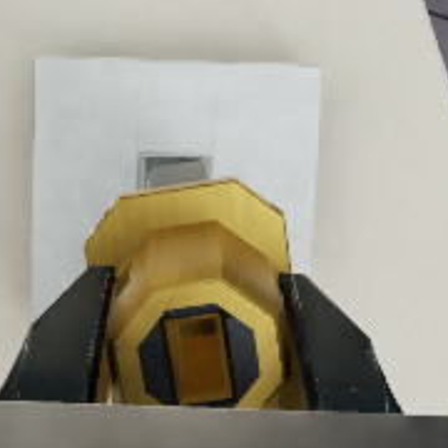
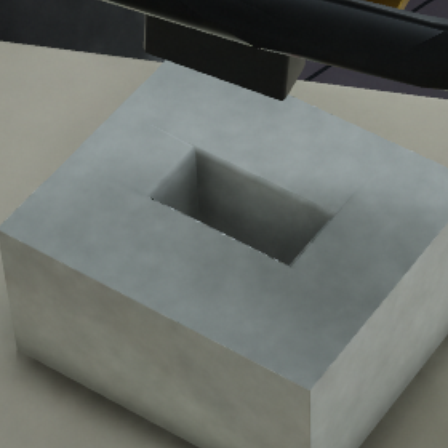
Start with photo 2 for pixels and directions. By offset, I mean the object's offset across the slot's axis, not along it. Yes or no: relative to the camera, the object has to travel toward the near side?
Yes
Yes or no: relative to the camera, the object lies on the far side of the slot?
Yes
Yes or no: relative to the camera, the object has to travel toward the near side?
Yes
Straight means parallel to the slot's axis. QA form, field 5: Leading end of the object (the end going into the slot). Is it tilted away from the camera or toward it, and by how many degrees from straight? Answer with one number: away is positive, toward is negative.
3°
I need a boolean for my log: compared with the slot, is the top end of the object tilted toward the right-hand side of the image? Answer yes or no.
yes
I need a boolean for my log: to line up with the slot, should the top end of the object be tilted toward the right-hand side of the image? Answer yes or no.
no
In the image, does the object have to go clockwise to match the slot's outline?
Yes.
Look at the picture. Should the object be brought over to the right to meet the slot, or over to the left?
right
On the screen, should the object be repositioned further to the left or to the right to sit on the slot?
It should be repositioned further to the right.
